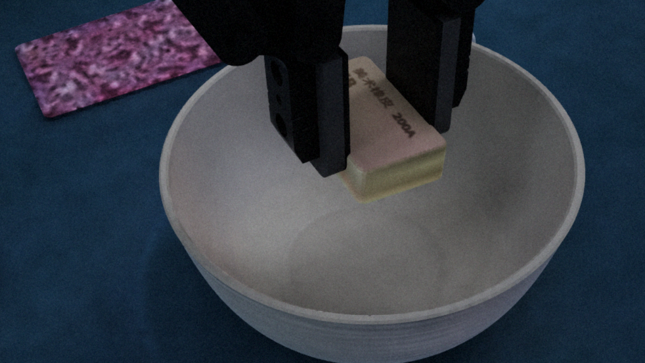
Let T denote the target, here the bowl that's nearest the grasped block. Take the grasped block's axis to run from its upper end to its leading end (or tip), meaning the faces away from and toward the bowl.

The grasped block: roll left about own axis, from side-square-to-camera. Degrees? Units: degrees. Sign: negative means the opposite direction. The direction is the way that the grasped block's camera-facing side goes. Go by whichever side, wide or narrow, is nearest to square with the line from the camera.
-32
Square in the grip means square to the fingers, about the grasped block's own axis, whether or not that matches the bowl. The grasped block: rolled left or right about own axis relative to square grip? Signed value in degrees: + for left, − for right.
0
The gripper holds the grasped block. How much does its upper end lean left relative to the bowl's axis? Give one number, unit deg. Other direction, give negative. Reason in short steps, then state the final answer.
Leading end at (363, 144)
10 mm back along its center line: (364, 117)
If it were straight, that would be at (362, 117)
The difference has a component of 1.8 px right
At about 3.77 px/mm, that's 1.8 / 3.77 = 0.5 mm
Its upper end leans asin(0.5 / 10) = 3° that way, so its leading end points left
Final answer: -3
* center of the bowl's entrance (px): (365, 150)
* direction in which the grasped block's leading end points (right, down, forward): [0.05, 0.68, 0.73]
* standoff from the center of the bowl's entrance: 2.4 mm
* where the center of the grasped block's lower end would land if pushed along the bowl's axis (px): (363, 150)
